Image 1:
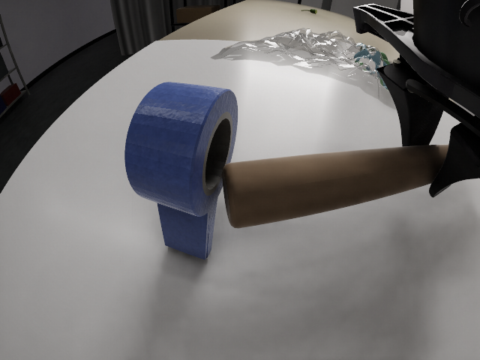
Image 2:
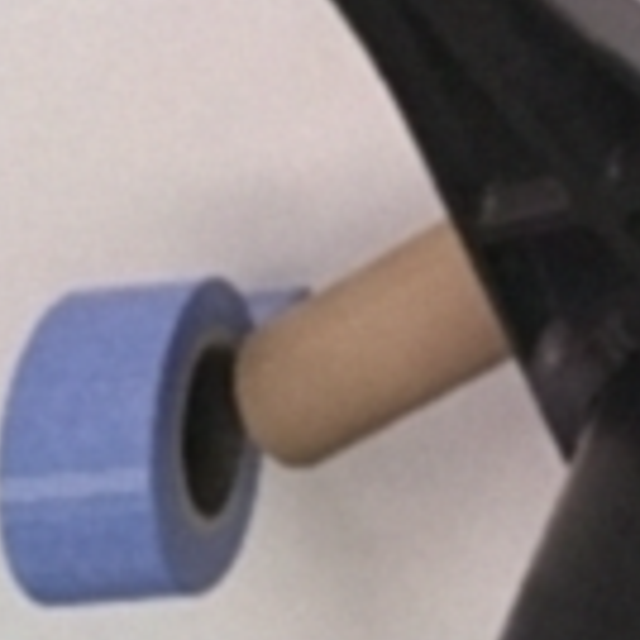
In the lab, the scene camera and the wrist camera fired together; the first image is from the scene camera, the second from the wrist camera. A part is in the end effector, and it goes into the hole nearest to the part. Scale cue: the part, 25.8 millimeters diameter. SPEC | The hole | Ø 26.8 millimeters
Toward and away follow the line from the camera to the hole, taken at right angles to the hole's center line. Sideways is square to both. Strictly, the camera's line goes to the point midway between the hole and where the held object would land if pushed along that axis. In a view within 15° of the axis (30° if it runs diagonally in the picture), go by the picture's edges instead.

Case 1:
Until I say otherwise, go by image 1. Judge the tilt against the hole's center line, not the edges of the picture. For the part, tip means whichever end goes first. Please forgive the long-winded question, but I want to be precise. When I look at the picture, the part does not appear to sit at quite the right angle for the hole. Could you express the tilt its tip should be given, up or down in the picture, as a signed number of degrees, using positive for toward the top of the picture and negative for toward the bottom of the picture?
+22°
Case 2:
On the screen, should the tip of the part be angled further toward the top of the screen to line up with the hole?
Yes
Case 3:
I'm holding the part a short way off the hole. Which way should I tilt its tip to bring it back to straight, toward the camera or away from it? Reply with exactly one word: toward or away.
away
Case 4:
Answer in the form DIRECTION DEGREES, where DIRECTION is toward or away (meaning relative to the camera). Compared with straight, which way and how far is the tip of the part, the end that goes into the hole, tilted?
toward 17
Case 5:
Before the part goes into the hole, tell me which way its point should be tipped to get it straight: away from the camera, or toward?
Away
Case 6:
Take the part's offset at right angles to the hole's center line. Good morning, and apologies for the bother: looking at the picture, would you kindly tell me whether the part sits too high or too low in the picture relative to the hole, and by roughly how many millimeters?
Too low, by 15.0 mm
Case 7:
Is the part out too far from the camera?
Yes
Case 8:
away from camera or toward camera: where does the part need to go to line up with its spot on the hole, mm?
toward camera, 5.7 mm
